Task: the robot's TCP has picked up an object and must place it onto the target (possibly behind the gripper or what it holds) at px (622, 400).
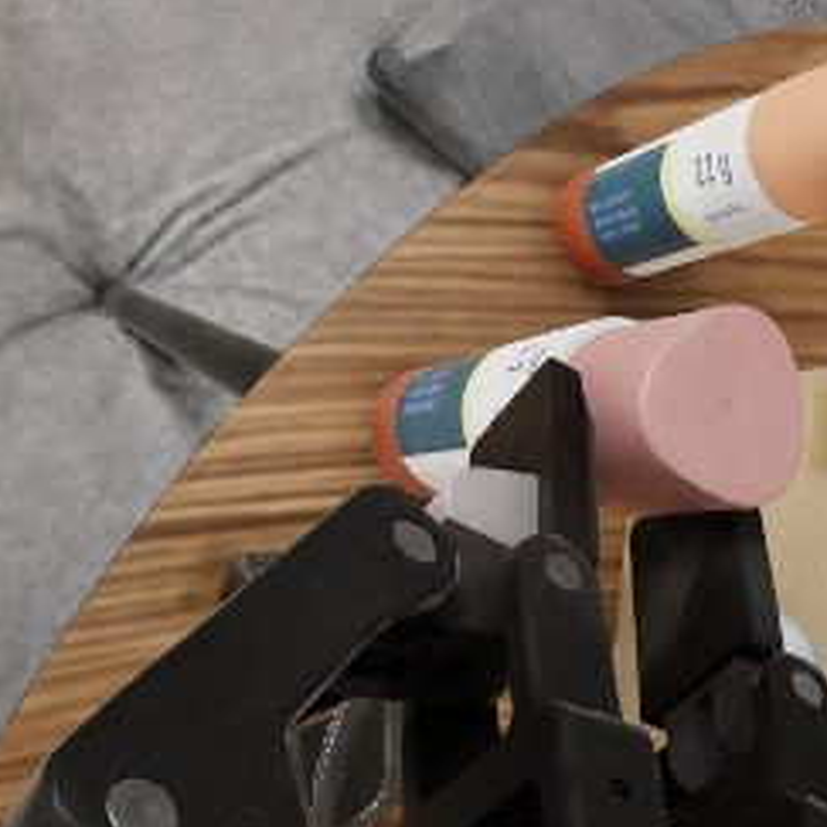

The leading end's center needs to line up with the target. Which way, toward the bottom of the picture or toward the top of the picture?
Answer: Up
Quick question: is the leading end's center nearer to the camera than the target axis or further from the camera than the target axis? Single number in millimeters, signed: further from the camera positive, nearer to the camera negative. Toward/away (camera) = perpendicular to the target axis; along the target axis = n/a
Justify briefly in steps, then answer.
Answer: Leading end at [633, 421], target at [622, 400]
Gap along the axis ≈ 18.9 mm
Pushed straight on, it lands at [569, 430]
Its miss has a component of 56.8 px nearer to the camera
Scale that way ≈ 5.38 px/mm
Offset = 56.8 / 5.38 = 10.6 mm
Final answer: -10.6
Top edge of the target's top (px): [609, 317]
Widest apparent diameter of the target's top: 166 px
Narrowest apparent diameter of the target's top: 140 px
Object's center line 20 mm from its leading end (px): [713, 409]
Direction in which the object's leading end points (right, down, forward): [-0.52, 0.08, 0.85]
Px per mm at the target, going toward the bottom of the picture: 6.2
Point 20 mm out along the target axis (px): [692, 388]
